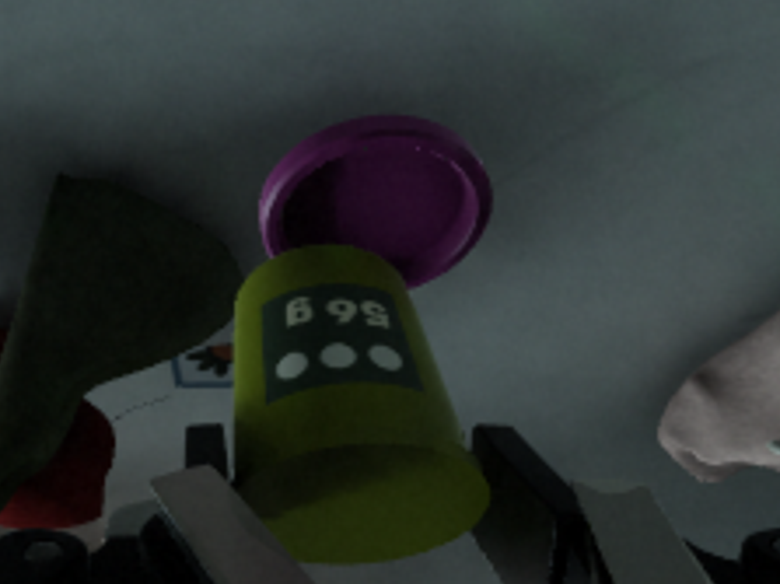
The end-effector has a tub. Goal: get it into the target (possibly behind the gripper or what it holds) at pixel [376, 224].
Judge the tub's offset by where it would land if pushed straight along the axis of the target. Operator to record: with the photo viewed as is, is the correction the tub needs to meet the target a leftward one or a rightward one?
Rightward
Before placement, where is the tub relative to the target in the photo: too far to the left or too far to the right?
It's too far to the left.
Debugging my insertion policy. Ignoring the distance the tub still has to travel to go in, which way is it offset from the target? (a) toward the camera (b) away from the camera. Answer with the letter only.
b
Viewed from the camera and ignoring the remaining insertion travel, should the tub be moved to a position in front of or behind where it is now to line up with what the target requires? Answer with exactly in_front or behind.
in_front
